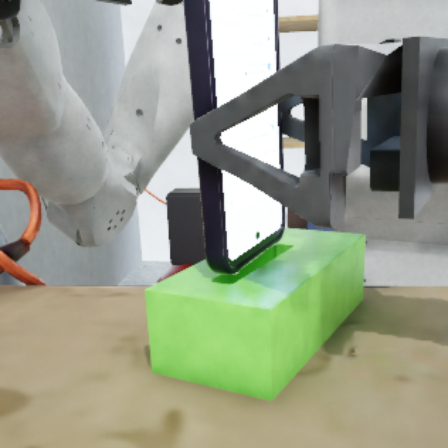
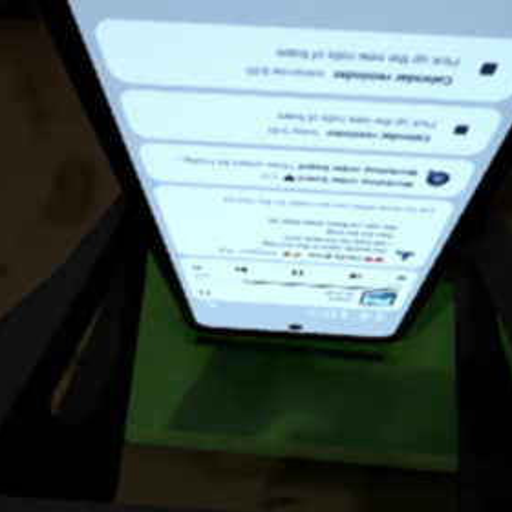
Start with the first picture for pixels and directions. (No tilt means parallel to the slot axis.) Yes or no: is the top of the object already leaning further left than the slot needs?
yes
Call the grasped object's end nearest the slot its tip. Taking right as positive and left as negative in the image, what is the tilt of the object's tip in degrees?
2°
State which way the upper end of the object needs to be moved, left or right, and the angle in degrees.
Right, 2 degrees
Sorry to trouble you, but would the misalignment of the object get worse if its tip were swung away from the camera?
Yes
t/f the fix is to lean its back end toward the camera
false
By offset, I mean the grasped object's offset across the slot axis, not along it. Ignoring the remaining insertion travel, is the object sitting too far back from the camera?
Yes.
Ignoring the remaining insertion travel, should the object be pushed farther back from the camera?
No.
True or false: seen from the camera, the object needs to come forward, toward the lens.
True
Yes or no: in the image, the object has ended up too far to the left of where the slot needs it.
Yes
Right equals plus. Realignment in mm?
3 mm
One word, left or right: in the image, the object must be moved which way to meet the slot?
right
